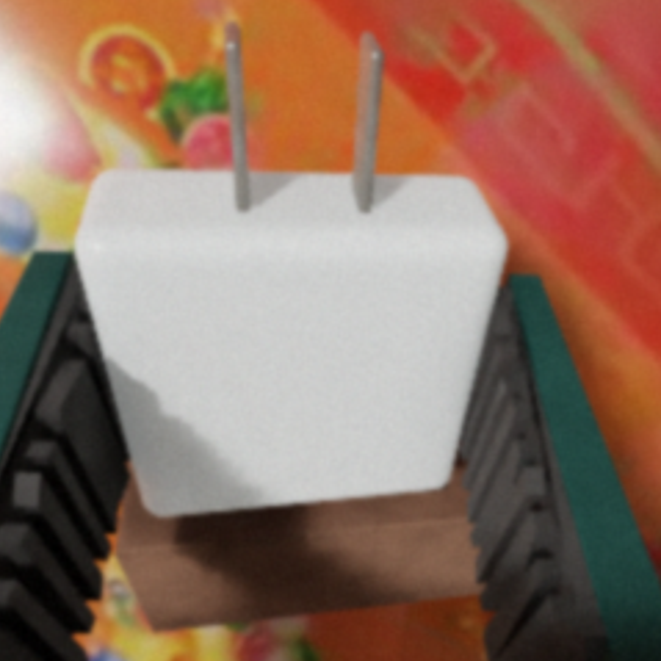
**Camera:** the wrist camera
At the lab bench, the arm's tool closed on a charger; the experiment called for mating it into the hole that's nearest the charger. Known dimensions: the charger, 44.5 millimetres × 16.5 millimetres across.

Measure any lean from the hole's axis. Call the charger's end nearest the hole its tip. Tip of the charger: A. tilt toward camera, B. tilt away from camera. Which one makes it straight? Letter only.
B
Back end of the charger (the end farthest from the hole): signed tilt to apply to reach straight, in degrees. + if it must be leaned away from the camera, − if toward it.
-5.0°
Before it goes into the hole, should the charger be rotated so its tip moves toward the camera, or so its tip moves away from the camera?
It should be rotated so its tip moves away from the camera.
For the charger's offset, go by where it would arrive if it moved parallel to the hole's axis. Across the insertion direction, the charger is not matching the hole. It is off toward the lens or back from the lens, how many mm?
Toward the lens, 8.2 mm.
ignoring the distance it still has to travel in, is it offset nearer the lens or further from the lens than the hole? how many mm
nearer the lens, 8.2 mm
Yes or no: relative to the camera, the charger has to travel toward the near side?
No
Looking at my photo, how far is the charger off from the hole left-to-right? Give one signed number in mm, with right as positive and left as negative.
-2.9 mm
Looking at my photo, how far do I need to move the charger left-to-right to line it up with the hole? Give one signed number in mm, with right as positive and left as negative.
+2.9 mm
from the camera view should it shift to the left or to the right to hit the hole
to the right
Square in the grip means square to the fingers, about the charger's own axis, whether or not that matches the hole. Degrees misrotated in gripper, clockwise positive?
-5.7°
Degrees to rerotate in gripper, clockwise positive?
+5.7°
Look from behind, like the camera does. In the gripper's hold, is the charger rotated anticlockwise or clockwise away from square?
It's rotated anticlockwise by 5.7 degrees.
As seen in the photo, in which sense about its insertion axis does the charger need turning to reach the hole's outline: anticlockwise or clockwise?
clockwise
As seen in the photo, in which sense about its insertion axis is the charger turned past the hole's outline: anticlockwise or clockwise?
anticlockwise
